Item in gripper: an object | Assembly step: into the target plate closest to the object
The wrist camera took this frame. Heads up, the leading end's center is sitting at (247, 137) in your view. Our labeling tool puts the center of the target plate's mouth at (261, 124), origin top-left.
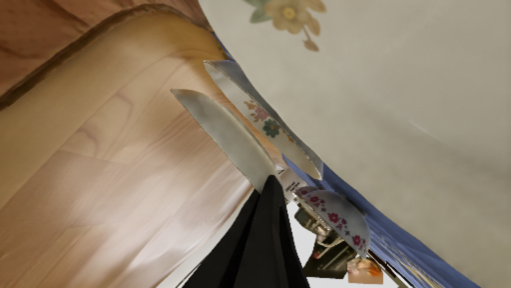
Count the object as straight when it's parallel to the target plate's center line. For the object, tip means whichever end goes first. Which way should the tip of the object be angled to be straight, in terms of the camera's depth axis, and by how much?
Toward the camera, 7°
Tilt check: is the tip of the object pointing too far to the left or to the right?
right
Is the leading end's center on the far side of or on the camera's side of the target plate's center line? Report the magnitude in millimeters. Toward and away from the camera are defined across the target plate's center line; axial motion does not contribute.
Unclear from this view: probably between 18.0 mm to the camera's side and 11.0 mm to the far side. A closer look or another angle would help.
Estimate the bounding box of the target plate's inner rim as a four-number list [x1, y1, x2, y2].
[205, 64, 319, 177]
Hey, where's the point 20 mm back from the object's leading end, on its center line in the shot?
(226, 155)
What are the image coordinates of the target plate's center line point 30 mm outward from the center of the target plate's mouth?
(232, 153)
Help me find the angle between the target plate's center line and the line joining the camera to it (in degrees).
84°
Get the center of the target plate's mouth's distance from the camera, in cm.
15.1 cm
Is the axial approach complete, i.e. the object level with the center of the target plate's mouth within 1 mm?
No
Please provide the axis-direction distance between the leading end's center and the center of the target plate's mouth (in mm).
14.0 mm
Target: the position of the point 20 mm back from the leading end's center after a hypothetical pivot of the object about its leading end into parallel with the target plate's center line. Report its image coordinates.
(228, 156)
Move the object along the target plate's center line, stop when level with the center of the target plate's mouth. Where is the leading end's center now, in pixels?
(260, 123)
